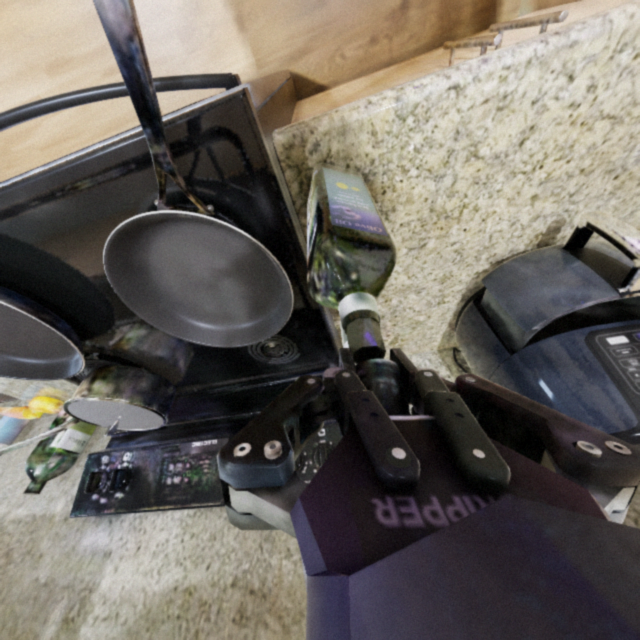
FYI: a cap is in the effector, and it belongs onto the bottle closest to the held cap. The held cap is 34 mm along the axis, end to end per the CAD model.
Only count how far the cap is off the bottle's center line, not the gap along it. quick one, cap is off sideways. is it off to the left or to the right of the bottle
to the right

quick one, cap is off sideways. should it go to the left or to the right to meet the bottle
to the left

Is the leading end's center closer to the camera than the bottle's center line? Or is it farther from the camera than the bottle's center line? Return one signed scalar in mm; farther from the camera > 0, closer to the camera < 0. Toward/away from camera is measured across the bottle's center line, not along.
-2.8

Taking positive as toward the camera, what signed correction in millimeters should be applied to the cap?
-2.8 mm
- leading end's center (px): (374, 371)
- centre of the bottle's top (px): (367, 356)
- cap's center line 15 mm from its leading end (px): (378, 393)
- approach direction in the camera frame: [-0.04, -0.74, 0.67]
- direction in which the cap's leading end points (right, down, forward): [0.00, -0.74, 0.67]
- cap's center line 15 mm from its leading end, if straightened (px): (379, 393)
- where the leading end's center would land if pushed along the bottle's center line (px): (370, 353)
